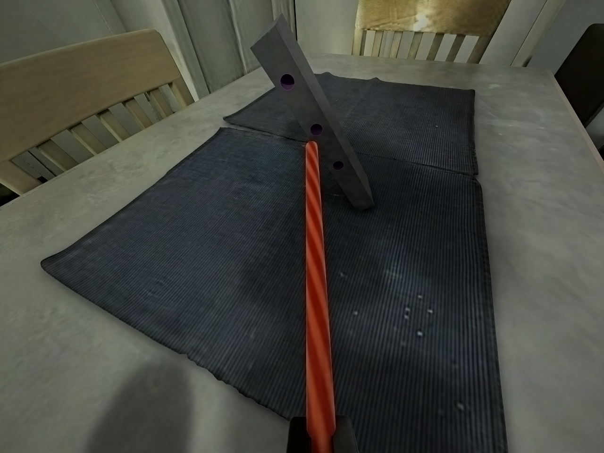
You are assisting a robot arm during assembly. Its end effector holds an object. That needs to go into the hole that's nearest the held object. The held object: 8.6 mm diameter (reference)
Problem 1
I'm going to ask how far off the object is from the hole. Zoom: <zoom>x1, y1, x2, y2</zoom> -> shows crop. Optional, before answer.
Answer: <zoom>270, 80, 370, 180</zoom>
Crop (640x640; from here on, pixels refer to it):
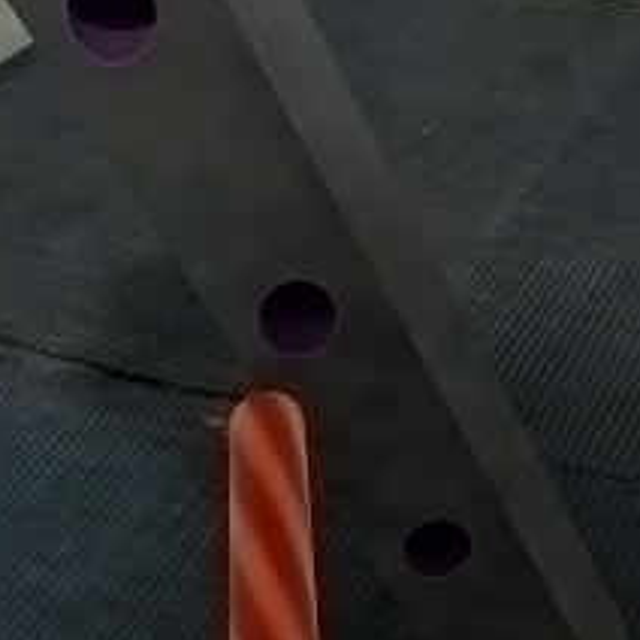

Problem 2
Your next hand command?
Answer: Move the object 4.0 mm right and 7.0 mm away from the camera. Then push it straight in.
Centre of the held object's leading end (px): (267, 424)
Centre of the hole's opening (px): (297, 318)
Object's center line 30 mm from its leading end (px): (272, 579)
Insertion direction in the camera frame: [0.03, -0.77, 0.64]
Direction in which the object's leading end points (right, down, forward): [0.01, -0.76, 0.64]
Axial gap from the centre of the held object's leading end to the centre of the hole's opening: 39.0 mm
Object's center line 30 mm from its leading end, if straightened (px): (266, 580)
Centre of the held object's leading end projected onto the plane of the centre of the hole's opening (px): (267, 268)
